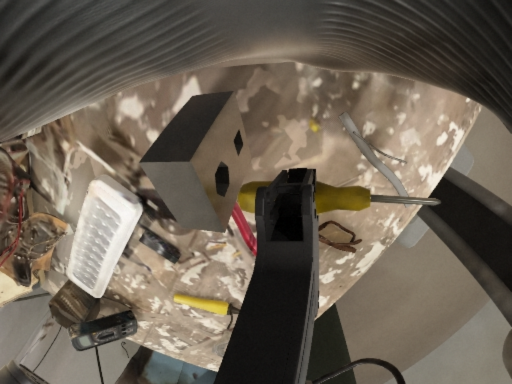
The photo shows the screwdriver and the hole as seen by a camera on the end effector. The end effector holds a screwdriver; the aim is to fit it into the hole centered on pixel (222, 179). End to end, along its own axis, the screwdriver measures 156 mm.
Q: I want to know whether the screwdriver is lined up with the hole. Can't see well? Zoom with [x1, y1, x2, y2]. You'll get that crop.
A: [190, 90, 390, 290]
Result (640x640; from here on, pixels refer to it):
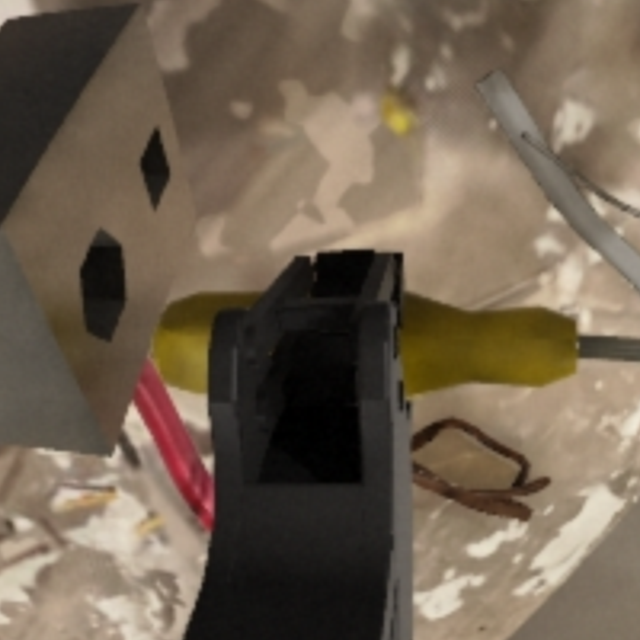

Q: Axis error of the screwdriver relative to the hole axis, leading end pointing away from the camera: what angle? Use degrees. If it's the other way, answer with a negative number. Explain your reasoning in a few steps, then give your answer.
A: If it were straight, the screwdriver would be seen about 70° from end-on
It's seen about 66° from end-on
Its rear end leans 70 - 66 = 4° nearer to the camera, so its leading end points further from the camera
=> 4

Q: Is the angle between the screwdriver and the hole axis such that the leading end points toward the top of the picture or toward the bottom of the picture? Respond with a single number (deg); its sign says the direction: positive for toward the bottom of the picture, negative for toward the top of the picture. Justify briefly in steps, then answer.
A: Leading end at (160,346)
50 mm back along its center line: (363,348)
If it were straight, that would be at (365,357)
The difference has a component of 9.9 px toward the top of the picture
At about 4.37 px/mm, that's 9.9 / 4.37 = 2.3 mm
Its rear end leans asin(2.3 / 50) = 3° that way, so its leading end points toward the bottom of the picture
=> 3

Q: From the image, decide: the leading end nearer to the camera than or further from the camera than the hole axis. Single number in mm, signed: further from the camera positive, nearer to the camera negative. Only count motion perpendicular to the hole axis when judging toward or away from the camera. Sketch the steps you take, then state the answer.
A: Leading end at (160,346), hole at (104,286)
Gap along the axis ≈ 10.3 mm
Pushed straight in, it lands at (122,344)
Its miss has a component of 20.2 px further from the camera
Scale that way ≈ 1.62 px/mm
Offset = 20.2 / 1.62 = 12.5 mm
=> 12.5
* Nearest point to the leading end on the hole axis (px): (145,287)
